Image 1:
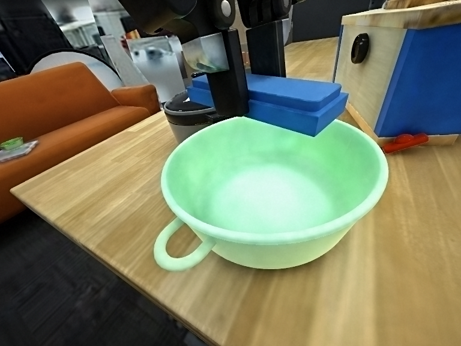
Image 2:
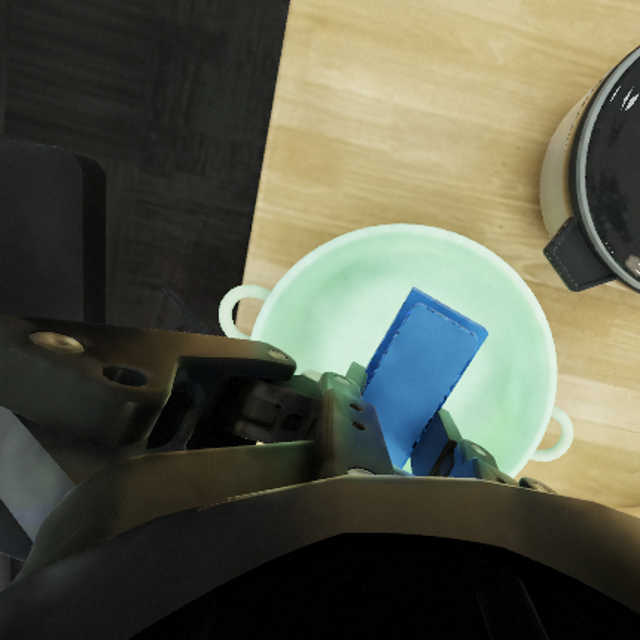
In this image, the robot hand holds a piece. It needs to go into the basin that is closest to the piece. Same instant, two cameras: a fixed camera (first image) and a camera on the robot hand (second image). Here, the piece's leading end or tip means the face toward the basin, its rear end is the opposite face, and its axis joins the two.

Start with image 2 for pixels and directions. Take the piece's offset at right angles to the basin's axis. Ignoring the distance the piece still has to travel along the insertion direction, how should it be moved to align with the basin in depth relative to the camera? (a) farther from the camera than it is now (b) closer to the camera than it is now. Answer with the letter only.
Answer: a

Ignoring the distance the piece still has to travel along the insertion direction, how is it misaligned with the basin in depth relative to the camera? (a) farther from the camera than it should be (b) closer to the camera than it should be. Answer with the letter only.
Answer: b

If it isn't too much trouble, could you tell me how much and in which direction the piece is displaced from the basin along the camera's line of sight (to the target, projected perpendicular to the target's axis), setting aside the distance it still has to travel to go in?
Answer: 1.9 mm toward the camera

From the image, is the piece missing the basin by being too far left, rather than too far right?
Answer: Yes

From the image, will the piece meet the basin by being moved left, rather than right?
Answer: No

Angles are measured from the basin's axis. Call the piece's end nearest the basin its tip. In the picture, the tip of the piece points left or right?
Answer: right

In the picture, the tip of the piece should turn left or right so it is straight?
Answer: left

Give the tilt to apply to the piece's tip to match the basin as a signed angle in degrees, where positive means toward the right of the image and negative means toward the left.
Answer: -2°

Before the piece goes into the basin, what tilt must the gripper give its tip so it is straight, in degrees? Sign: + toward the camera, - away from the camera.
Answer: -3°

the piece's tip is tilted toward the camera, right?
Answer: yes

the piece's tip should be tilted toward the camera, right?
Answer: no
